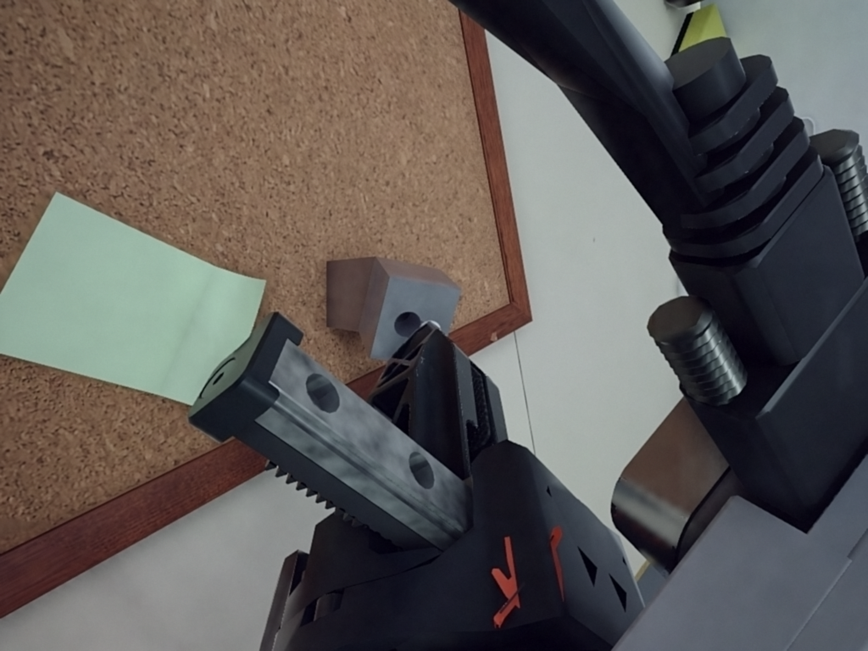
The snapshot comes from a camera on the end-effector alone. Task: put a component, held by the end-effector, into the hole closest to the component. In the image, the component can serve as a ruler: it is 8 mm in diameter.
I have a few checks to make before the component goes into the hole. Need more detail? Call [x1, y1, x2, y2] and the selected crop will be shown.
[380, 280, 480, 380]
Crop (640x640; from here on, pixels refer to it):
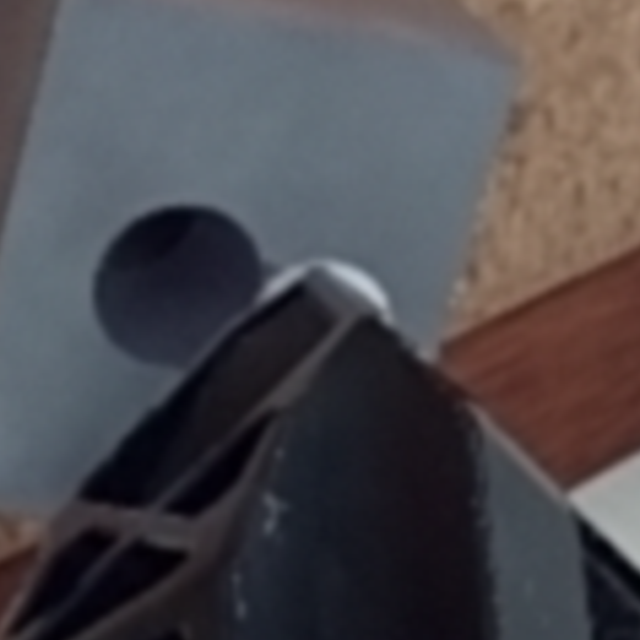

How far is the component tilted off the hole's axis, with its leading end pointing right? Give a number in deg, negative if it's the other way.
1.1

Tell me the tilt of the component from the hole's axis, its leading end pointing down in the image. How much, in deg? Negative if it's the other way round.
3.1

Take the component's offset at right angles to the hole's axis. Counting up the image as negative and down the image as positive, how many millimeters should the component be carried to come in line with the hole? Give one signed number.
+1.0 mm

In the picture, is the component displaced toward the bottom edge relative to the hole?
No

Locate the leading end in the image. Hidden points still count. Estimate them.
(264, 260)

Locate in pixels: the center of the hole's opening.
(178, 286)

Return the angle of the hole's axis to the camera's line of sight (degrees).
26.8

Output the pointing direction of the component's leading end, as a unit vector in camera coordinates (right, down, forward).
[-0.27, -0.34, 0.90]

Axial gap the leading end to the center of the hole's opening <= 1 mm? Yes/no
yes

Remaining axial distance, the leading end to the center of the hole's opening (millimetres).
0.0 mm

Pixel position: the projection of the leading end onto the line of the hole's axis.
(178, 286)

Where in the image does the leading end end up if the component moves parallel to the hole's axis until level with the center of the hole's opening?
(264, 260)
